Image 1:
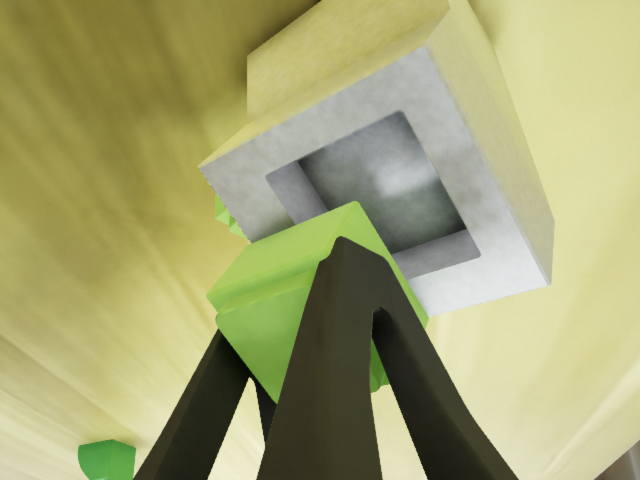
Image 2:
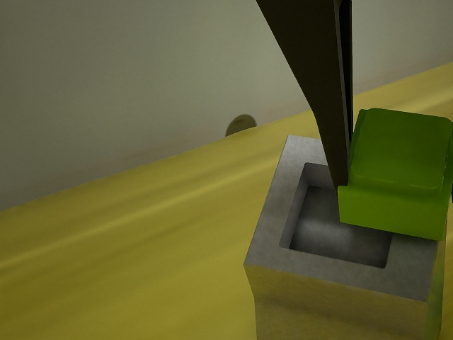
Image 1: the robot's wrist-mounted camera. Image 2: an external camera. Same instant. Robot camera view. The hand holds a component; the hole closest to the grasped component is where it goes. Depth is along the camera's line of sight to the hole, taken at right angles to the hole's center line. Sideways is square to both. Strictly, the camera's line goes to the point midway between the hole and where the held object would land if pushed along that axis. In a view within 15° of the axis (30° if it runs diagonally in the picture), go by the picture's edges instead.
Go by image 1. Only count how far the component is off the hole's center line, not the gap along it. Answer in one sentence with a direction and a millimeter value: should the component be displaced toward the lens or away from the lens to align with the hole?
It should be displaced 19.6 mm toward the lens.
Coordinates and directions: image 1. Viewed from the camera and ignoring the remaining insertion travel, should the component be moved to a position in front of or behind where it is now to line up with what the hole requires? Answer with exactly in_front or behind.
in_front
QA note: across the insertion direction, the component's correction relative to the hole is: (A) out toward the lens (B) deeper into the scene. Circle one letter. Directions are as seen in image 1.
A
